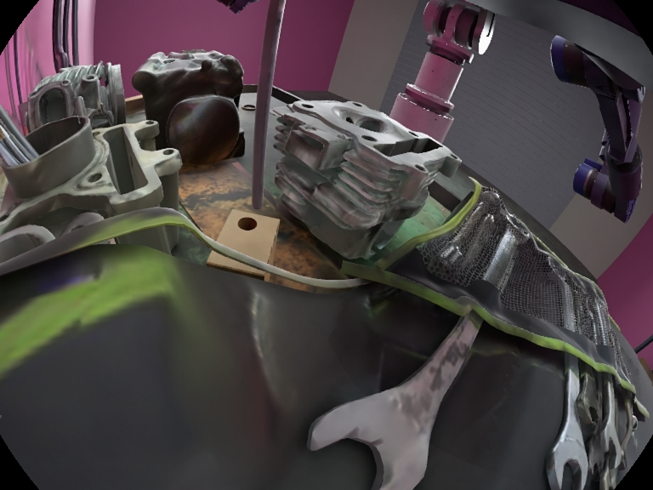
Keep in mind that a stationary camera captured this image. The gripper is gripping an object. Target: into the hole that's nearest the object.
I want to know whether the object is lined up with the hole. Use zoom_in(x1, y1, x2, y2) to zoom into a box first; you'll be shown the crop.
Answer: zoom_in(190, 160, 340, 310)
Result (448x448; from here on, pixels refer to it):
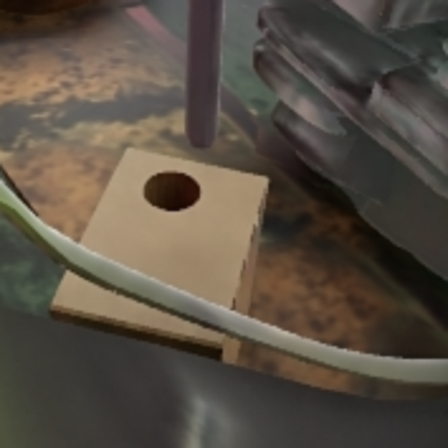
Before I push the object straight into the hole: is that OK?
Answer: No. Tilt the object's tail end 3° to the right and 5° away from the viewer, pivoting on its bottom. Move the object 4 mm to the left and 13 mm away from the viewer. Then push it straight in.
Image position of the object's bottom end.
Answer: [201, 139]
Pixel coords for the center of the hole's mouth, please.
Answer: [172, 190]
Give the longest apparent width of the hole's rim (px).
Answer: 58 px
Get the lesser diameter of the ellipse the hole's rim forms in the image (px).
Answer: 39 px
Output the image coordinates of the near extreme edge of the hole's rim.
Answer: [170, 211]
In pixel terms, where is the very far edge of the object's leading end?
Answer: [201, 128]
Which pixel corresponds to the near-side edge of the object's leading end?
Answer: [200, 150]
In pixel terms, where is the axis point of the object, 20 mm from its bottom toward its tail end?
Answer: [204, 33]
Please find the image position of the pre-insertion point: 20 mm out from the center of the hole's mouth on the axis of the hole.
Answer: [177, 103]
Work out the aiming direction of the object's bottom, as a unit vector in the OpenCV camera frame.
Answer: [-0.20, 0.63, 0.75]
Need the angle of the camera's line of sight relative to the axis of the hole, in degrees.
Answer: 48°
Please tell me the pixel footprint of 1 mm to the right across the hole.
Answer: 5.3
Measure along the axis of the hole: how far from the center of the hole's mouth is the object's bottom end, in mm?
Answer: 23 mm
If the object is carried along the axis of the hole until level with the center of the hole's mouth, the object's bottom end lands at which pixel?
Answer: [192, 241]
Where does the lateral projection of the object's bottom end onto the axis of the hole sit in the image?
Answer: [178, 90]
